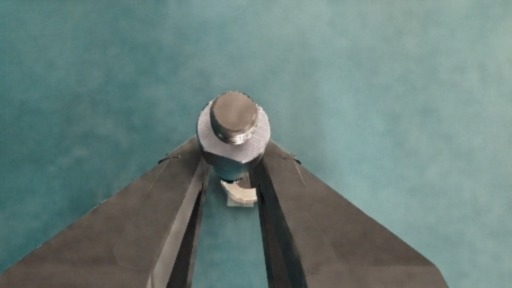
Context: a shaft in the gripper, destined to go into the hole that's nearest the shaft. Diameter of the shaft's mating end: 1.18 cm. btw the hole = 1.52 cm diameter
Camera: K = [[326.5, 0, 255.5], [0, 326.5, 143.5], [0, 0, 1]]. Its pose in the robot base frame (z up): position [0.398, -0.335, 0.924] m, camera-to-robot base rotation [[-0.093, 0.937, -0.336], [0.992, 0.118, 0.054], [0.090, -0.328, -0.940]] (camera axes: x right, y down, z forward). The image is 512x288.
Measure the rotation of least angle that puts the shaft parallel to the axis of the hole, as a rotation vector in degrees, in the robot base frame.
[0, -2, 0]
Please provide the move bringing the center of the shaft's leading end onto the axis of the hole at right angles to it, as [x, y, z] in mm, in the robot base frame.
[-2.6, 7.6, 0.0]
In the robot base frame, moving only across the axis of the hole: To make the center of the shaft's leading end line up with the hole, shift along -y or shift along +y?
+y
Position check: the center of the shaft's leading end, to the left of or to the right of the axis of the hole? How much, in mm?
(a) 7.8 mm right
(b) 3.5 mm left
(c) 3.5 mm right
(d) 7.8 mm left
d
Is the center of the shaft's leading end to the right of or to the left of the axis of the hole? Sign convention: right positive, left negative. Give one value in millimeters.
-7.8
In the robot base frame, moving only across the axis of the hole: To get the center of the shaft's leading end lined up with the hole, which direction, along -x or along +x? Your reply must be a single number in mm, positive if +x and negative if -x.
-2.6
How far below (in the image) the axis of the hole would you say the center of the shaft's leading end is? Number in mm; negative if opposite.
1.9
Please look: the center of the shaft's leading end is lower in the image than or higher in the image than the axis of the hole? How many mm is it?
1.9 mm lower
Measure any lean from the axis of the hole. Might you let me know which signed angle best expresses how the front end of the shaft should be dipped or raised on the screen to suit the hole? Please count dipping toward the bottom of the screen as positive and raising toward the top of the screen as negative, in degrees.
+2°
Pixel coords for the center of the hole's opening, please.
(248, 172)
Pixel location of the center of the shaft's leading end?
(231, 171)
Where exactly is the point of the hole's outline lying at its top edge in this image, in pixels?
(248, 156)
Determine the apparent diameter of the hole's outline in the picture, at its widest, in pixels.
34
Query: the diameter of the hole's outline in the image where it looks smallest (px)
32
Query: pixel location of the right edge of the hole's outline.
(265, 172)
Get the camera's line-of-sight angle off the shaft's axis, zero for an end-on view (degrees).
12
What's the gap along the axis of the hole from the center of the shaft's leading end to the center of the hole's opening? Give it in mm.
Hard to tell when looking along the axis: roughly 0 to 12 mm. A look from the side would help.
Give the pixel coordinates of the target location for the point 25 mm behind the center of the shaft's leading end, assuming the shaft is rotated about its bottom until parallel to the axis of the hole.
(232, 154)
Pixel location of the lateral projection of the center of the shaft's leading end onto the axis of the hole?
(249, 167)
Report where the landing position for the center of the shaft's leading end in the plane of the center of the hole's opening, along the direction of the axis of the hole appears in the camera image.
(230, 176)
